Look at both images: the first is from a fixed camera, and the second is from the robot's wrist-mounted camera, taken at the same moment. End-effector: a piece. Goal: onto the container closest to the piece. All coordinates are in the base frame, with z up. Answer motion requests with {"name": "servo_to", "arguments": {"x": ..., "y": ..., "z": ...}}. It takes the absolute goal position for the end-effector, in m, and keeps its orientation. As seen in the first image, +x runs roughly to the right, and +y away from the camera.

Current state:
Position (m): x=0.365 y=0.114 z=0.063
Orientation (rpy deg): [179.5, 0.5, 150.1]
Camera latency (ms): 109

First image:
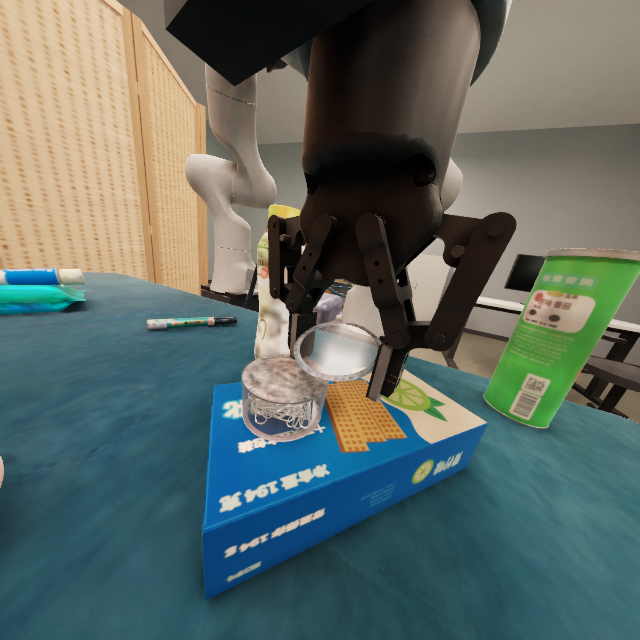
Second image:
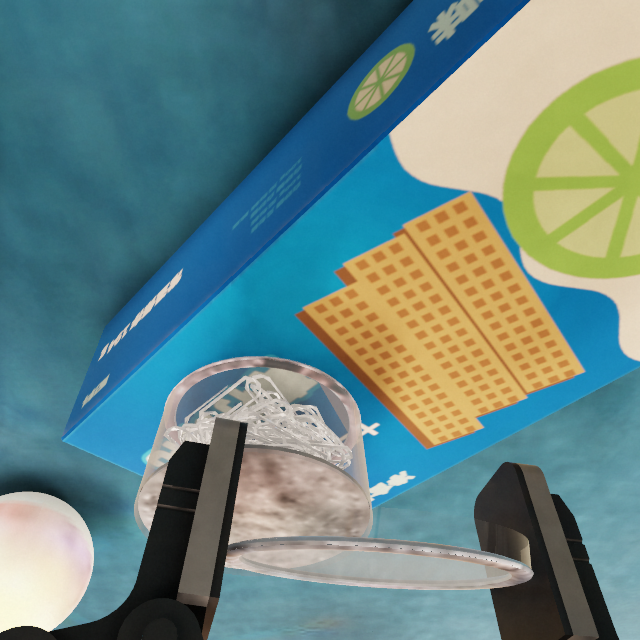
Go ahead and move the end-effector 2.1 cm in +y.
{"name": "servo_to", "arguments": {"x": 0.365, "y": 0.135, "z": 0.063}}
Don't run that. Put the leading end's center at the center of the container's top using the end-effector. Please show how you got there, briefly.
Now at x=0.365 y=0.114 z=0.063
Move by x=-0.032 y=-0.012 z=-0.017
x: 0.365 - 0.032 = 0.333
y: 0.114 - 0.012 = 0.102
z: 0.063 - 0.017 = 0.046
=> {"name": "servo_to", "arguments": {"x": 0.333, "y": 0.102, "z": 0.046}}
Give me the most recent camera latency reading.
109 ms
